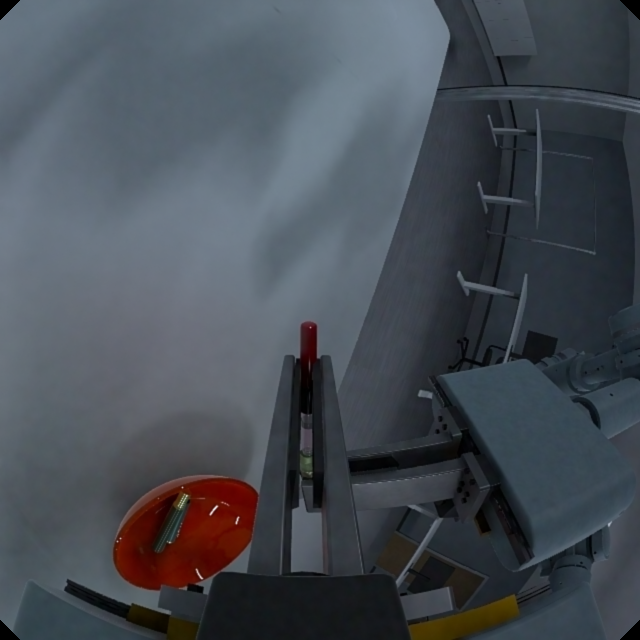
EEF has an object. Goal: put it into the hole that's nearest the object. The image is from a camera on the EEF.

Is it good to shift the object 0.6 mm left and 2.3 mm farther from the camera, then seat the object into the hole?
No. Swing the object's back end 5° left, pivoting on its leading end. Then make that move, and slide it straight in.

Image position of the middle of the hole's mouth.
(307, 452)

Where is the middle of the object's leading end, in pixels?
(308, 451)

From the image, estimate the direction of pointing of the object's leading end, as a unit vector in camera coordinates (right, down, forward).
[-0.02, 0.91, 0.41]

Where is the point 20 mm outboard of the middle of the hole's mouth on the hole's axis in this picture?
(303, 424)

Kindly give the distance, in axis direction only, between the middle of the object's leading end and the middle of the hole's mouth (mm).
2.8 mm

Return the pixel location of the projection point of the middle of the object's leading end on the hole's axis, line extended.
(306, 448)

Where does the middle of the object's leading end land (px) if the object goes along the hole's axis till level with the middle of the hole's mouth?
(308, 455)
